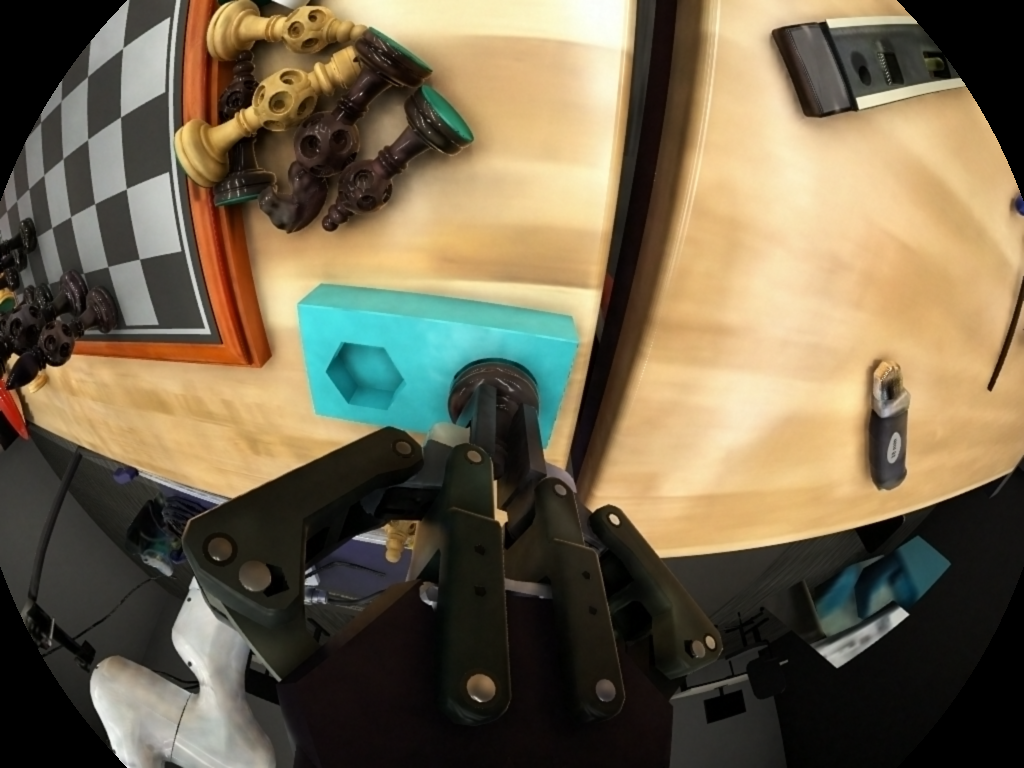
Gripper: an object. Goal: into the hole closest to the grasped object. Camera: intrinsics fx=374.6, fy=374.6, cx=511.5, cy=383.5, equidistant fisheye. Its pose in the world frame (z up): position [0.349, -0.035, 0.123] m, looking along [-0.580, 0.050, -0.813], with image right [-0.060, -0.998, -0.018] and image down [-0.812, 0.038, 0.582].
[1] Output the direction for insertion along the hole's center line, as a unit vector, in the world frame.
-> [0.00, 0.00, -1.00]
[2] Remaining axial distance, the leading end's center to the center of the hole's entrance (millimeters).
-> 6.8 mm
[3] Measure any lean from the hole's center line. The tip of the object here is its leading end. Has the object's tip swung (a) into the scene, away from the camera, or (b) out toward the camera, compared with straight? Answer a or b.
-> b
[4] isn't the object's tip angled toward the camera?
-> yes
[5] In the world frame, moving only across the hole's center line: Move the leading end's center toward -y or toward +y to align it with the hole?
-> +y
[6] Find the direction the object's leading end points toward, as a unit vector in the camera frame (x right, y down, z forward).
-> [0.03, -0.63, 0.78]
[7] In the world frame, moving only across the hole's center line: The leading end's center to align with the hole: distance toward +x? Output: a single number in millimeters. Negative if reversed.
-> -5.1
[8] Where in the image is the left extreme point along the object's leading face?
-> (450, 392)
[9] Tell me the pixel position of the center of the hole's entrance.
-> (494, 396)
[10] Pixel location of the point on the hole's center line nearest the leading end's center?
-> (493, 406)
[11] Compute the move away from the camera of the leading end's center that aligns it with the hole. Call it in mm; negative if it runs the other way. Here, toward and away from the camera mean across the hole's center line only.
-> 5.1
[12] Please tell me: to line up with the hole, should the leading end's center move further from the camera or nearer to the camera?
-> Further
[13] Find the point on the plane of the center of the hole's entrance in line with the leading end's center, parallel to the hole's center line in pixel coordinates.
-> (495, 387)
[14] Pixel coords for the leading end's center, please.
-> (494, 396)
